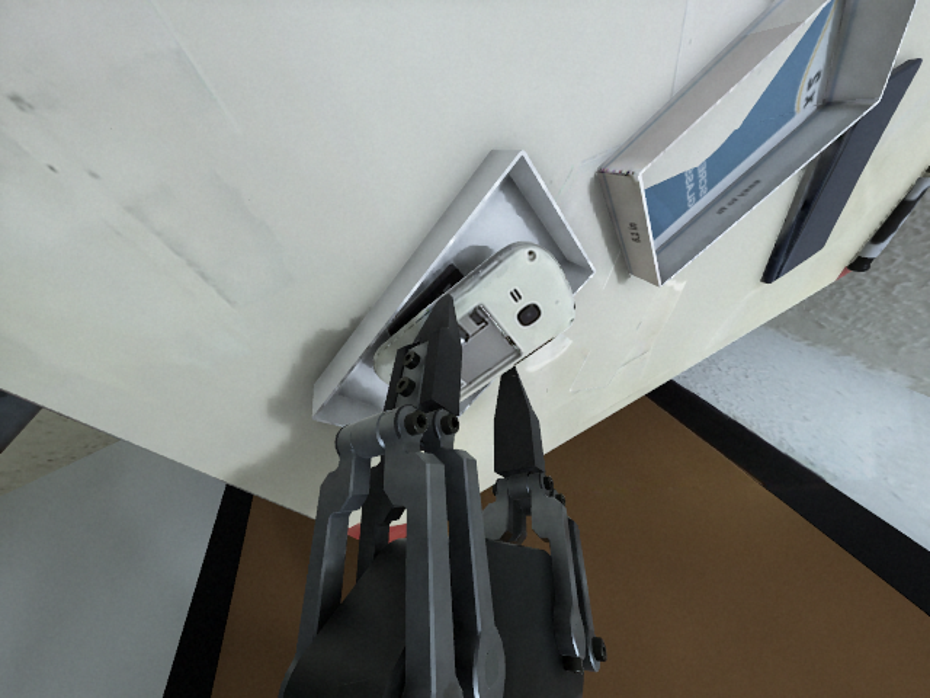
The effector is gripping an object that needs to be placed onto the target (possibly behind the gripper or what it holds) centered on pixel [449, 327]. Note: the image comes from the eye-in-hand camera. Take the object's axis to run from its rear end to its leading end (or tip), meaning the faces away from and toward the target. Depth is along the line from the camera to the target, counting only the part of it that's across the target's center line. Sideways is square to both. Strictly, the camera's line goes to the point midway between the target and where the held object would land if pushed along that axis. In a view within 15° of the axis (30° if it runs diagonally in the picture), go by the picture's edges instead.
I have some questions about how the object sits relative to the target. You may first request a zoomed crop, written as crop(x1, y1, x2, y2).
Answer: crop(310, 170, 580, 440)
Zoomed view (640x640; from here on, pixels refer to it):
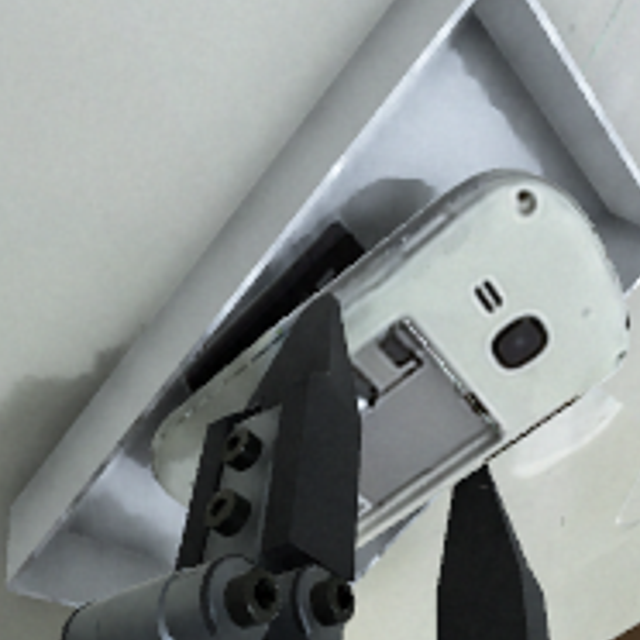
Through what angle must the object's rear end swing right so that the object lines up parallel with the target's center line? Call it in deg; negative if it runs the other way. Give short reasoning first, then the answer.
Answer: Leading end at (387, 377)
10 mm back along its center line: (400, 403)
If it were straight, that would be at (406, 401)
The difference has a component of 6.3 px left
At about 4.61 px/mm, that's 6.3 / 4.61 = 1.4 mm
Its rear end leans asin(1.4 / 10) = 8° that way, so its leading end points right
=> +8
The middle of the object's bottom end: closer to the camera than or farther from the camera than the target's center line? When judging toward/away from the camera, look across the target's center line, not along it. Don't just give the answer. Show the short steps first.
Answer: Leading end at (387, 377), target at (332, 372)
Gap along the axis ≈ 18.1 mm
Pushed straight on, it lands at (359, 341)
Its miss has a component of 8.8 px closer to the camera
Scale that way ≈ 3.24 px/mm
Offset = 8.8 / 3.24 = 2.7 mm
=> Closer
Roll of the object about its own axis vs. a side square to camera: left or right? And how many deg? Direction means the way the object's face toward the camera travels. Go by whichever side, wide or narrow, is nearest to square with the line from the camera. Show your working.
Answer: Across its leading end, its midline runs from (223, 502) to (579, 233)
Square to the camera, that would run from (190, 474) to (593, 277)
So it's rolled about 14° left
=> Left, 14°
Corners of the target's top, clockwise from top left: (181, 388), (350, 225), (460, 358), (318, 486)
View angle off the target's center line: 36°
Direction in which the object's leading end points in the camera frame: [-0.25, -0.62, 0.75]
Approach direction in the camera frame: [-0.37, -0.55, 0.74]
